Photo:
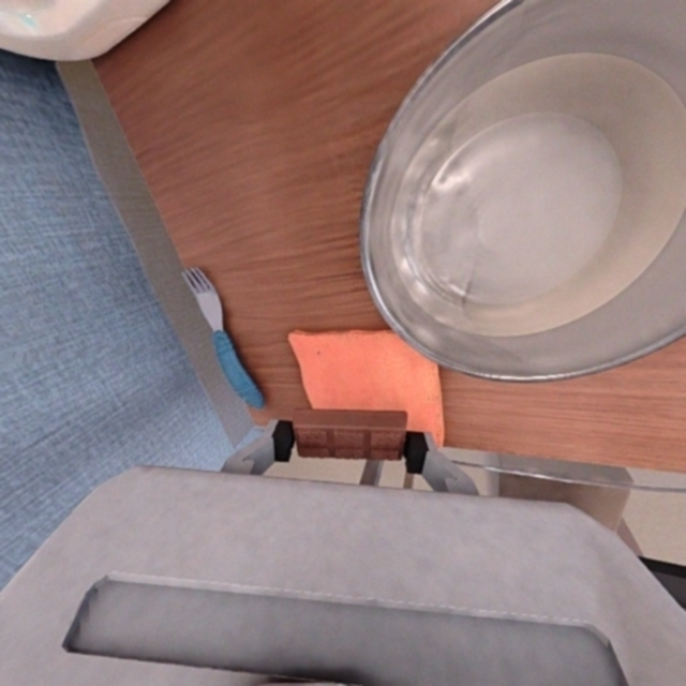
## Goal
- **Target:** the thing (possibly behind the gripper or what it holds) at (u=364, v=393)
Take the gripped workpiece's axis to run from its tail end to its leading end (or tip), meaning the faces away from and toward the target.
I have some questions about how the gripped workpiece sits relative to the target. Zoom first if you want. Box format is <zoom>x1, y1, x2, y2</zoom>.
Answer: <zoom>180, 260, 510, 590</zoom>
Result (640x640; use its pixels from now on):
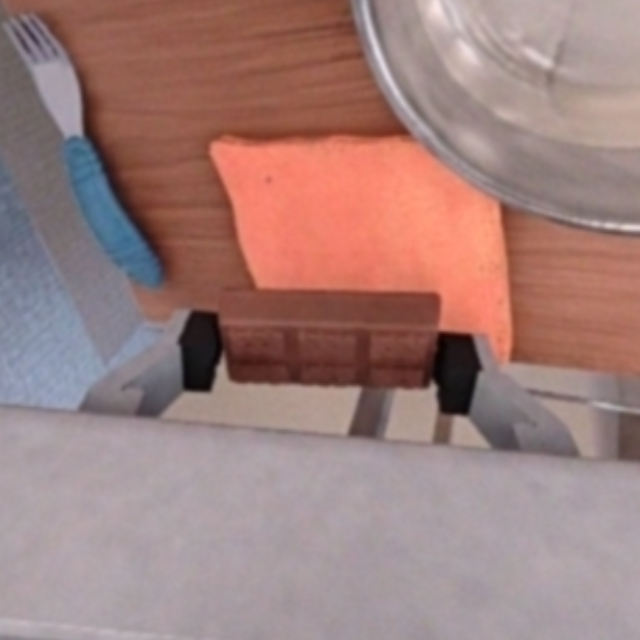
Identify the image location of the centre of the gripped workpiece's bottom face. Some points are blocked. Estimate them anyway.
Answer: [328, 329]
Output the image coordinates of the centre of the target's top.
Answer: [357, 258]
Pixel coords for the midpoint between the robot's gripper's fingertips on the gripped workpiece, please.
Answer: [328, 334]
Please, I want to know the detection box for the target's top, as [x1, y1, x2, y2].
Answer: [204, 123, 509, 375]
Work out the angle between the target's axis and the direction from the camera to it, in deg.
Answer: 41
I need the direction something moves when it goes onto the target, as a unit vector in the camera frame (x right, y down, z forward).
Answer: [0.33, -0.45, 0.83]
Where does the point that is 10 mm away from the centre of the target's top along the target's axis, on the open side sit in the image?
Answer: [350, 275]
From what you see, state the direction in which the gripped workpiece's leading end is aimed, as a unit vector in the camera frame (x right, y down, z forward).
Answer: [0.06, -0.50, 0.86]
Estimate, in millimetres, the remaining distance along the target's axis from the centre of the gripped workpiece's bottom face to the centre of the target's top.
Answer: 39 mm
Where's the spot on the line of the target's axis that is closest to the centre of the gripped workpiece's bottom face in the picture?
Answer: [325, 332]
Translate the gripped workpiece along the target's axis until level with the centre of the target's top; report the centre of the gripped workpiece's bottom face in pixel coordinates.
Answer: [360, 255]
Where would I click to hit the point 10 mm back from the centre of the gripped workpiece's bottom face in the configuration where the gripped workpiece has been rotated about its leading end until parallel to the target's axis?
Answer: [318, 353]
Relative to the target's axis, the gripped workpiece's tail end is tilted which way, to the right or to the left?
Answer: Right
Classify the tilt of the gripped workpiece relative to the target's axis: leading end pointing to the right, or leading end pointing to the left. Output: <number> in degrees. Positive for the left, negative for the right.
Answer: 16
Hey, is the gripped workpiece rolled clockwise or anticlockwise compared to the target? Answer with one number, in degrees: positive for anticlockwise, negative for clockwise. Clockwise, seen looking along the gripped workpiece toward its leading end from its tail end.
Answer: -12
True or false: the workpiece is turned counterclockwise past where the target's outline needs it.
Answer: False
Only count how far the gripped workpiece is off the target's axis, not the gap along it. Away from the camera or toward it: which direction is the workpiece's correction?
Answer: Away from the camera.
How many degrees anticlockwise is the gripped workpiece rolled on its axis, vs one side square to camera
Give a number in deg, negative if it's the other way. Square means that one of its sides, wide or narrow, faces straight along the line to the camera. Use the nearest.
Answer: 3
